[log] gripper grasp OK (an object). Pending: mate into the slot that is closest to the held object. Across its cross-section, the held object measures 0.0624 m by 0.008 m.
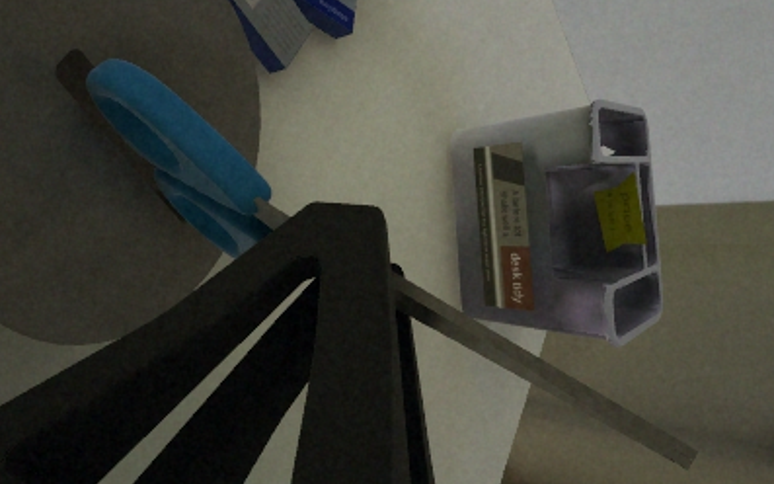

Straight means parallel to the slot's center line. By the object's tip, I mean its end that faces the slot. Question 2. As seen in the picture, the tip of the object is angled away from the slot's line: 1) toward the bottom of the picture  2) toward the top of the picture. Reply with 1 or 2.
2
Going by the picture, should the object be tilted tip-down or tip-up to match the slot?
tip-down
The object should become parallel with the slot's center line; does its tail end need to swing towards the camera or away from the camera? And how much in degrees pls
12 deg away
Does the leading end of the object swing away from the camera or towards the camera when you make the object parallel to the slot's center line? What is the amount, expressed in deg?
12 deg towards
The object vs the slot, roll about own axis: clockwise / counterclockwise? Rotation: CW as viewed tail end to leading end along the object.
clockwise
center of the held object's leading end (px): (145, 148)
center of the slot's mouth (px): (138, 147)
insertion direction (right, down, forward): [-0.83, -0.19, 0.52]
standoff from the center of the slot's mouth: 3.1 mm
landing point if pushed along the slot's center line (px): (137, 146)
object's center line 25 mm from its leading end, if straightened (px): (215, 163)
